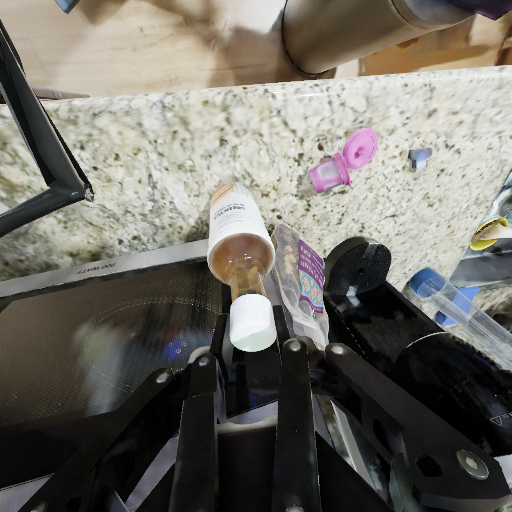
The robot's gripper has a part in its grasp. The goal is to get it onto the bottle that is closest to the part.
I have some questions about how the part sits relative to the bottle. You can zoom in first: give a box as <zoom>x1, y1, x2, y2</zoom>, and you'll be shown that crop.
<zoom>190, 260, 290, 360</zoom>
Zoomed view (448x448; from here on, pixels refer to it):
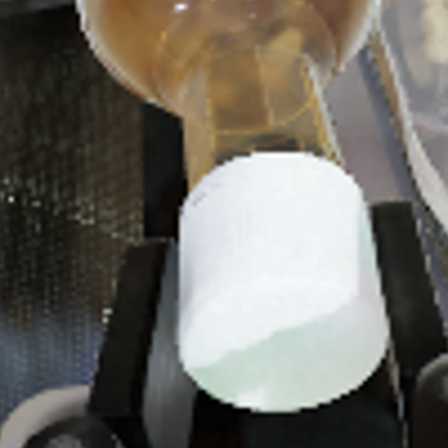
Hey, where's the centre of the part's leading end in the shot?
(273,220)
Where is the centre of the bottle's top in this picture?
(269,185)
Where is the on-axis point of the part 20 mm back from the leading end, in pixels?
(278,327)
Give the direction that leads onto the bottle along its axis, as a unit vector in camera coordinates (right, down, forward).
[-0.16, -0.55, 0.82]
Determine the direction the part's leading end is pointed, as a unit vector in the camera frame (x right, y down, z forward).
[-0.06, -0.56, 0.82]
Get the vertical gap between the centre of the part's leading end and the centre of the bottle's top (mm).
4 mm
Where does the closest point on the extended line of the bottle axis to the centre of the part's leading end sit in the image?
(272,203)
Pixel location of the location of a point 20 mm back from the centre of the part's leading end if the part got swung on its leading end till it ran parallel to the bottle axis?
(292,325)
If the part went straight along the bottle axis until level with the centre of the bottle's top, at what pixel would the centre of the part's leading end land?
(270,202)
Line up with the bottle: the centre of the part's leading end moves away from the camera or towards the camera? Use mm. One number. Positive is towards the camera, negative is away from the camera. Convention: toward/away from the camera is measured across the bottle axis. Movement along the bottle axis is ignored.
+4
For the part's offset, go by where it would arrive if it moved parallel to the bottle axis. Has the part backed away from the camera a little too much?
Yes
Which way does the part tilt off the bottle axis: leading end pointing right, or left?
Right
